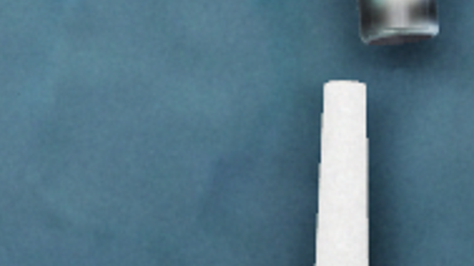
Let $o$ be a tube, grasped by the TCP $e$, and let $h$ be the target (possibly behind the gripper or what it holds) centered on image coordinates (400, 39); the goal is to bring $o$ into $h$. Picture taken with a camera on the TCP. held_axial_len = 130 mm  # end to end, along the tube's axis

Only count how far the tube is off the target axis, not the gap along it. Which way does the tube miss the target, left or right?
left

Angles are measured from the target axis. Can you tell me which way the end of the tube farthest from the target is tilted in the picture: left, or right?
Left

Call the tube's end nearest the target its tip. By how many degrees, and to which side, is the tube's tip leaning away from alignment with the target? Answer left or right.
6 degrees, right

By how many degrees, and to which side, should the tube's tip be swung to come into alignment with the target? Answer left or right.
6 degrees, left
